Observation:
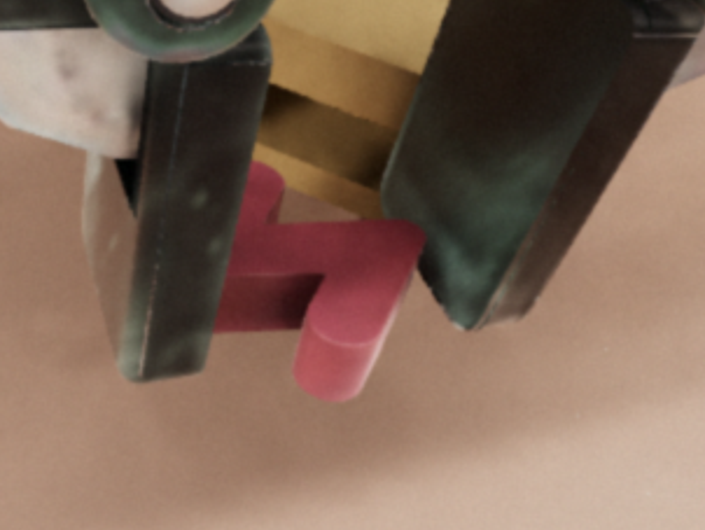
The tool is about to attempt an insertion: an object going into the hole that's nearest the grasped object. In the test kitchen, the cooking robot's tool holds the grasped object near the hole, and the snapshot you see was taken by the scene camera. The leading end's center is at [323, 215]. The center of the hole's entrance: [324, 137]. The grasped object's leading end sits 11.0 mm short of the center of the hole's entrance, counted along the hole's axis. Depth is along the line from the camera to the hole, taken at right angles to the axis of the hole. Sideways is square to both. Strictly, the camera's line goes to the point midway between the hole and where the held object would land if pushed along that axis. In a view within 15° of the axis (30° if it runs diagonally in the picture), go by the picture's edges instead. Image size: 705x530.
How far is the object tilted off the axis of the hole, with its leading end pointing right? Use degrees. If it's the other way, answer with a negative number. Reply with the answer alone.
-1
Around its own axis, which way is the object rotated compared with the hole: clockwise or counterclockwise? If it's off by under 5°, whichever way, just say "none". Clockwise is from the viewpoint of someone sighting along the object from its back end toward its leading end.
none
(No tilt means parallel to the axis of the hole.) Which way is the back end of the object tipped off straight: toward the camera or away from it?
The back end is tipped toward the camera.
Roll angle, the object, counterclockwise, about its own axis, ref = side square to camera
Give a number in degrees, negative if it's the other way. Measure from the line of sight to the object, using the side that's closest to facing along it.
14
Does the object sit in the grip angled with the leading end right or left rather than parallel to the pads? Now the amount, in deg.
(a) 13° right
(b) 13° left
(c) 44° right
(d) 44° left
c
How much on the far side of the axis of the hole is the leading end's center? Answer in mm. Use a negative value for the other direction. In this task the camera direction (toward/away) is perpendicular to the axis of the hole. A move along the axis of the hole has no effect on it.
0.8
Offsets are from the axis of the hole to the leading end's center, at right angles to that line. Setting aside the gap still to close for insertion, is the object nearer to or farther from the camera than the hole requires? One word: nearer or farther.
farther
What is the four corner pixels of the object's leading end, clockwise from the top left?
[239, 153], [428, 222], [407, 278], [230, 209]
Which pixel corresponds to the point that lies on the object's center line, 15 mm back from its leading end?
[275, 293]
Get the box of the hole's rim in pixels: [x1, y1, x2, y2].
[229, 70, 432, 204]
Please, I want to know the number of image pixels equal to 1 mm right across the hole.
8.2
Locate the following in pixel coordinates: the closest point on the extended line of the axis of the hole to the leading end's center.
[289, 185]
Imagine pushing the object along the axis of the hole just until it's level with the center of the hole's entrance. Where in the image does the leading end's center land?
[356, 165]
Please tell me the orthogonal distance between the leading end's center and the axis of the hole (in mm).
5.2
